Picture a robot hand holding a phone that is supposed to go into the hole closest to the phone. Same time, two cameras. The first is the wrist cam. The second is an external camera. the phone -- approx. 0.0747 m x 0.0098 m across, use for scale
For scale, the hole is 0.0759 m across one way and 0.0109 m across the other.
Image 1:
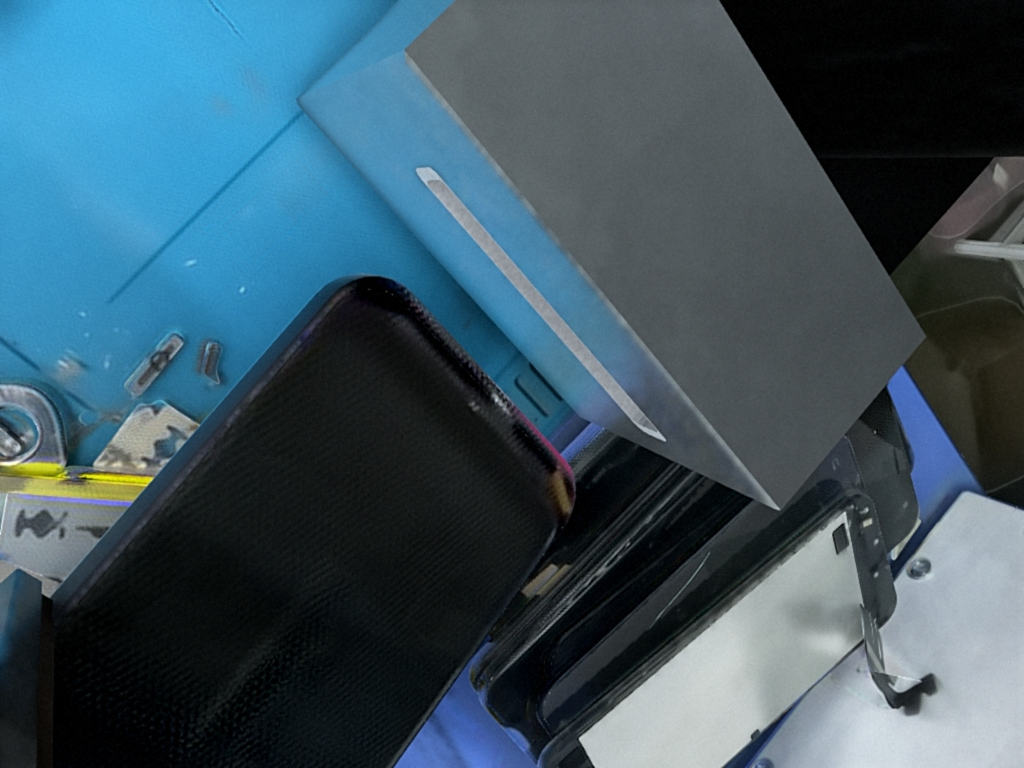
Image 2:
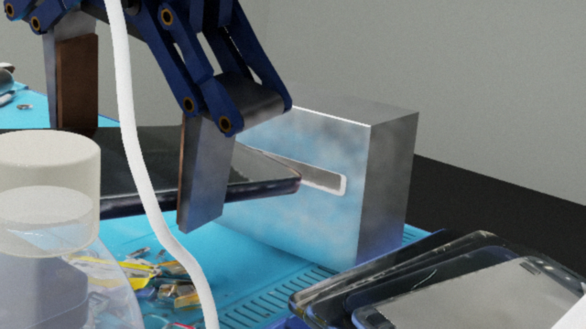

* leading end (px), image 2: (254, 157)
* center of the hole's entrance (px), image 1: (548, 314)
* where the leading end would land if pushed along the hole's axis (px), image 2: (278, 150)
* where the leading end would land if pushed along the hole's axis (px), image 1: (554, 305)
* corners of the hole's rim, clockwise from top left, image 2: (232, 141), (341, 175), (339, 195), (231, 159)
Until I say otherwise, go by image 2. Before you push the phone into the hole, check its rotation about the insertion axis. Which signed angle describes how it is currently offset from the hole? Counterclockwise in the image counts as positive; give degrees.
-8°
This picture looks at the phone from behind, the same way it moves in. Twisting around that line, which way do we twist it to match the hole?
Counterclockwise.
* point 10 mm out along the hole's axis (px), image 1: (517, 348)
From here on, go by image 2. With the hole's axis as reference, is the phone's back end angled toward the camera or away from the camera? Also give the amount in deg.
toward, 5°
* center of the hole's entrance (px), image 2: (283, 167)
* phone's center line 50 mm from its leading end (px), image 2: (190, 162)
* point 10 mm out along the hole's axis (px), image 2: (272, 170)
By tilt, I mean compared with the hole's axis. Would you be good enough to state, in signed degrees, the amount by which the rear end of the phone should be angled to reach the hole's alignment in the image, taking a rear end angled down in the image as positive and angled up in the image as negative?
+7°
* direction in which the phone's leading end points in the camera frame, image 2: [0.57, -0.05, 0.82]
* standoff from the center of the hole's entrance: 20.7 mm
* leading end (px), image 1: (486, 379)
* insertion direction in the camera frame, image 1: [0.67, -0.73, 0.15]
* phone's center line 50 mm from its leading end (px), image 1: (324, 586)
